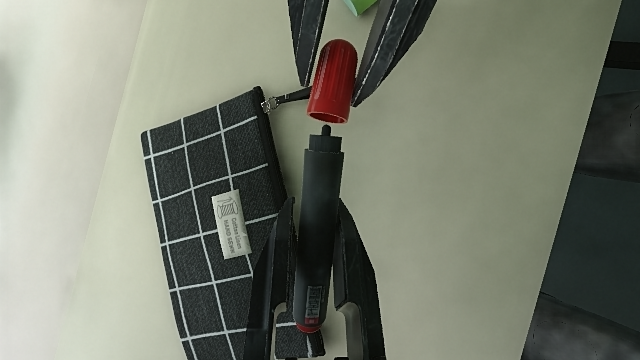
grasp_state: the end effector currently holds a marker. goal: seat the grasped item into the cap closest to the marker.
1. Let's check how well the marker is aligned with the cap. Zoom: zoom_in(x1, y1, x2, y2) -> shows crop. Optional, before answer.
zoom_in(260, 80, 410, 230)
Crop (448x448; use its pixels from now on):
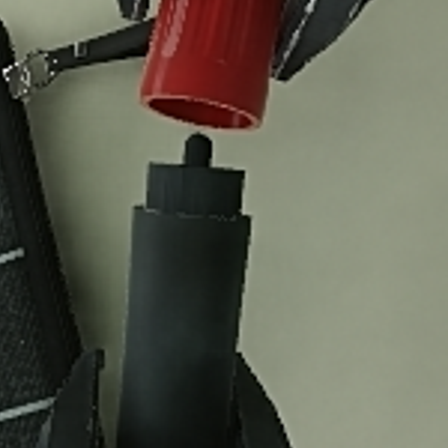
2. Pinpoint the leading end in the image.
[199, 132]
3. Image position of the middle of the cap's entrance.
[200, 113]
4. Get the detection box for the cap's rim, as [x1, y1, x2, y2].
[147, 97, 252, 128]
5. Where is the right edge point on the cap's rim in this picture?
[252, 124]
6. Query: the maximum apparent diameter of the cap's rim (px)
107 px
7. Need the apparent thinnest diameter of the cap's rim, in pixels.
23 px
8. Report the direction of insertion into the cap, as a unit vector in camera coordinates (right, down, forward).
[0.19, -0.98, -0.02]
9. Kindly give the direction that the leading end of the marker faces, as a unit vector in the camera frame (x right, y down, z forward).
[0.09, -0.98, -0.19]
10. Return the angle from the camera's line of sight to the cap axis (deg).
78°
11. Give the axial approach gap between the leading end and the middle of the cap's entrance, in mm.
3 mm
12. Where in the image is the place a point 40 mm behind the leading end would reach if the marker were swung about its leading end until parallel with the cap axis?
[149, 385]
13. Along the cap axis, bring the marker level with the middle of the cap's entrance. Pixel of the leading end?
[203, 114]
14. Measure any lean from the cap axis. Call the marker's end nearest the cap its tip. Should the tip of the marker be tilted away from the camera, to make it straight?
Yes
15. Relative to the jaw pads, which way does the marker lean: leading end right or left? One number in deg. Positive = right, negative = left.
1
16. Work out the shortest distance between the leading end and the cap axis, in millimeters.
1 mm
